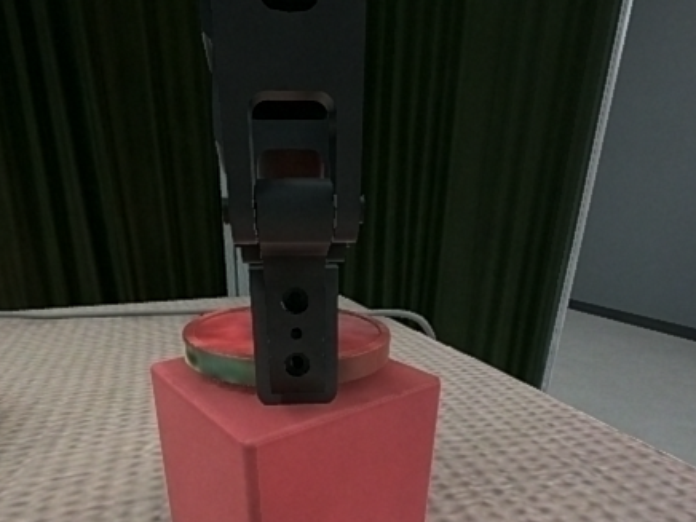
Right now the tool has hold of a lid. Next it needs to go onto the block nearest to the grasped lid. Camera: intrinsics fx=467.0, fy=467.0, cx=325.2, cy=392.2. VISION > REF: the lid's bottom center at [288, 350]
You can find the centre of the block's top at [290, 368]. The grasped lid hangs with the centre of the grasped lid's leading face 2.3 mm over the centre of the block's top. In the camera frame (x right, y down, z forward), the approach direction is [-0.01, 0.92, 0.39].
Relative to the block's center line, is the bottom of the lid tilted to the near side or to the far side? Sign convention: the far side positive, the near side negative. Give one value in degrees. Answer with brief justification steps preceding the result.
If it were straight, the lid would be seen about 72° from end-on
It's seen about 72° from end-on
Its tail end leans 72 - 72 = 0°
=> 0

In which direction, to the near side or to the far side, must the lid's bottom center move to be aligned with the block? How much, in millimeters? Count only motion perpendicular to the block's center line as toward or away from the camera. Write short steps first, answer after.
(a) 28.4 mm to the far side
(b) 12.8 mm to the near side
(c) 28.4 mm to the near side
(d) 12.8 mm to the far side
Bottom at [288, 350], block at [290, 368]
Gap along the axis ≈ 2.3 mm
Pushed straight on, it lands at [288, 356]
Its miss has a component of 12.3 px to the far side
Scale that way ≈ 0.96 px/mm
Offset = 12.3 / 0.96 = 12.8 mm
=> b

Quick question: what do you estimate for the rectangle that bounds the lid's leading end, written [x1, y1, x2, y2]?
[184, 324, 388, 388]

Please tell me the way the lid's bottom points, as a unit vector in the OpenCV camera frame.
[-0.03, 0.92, 0.39]
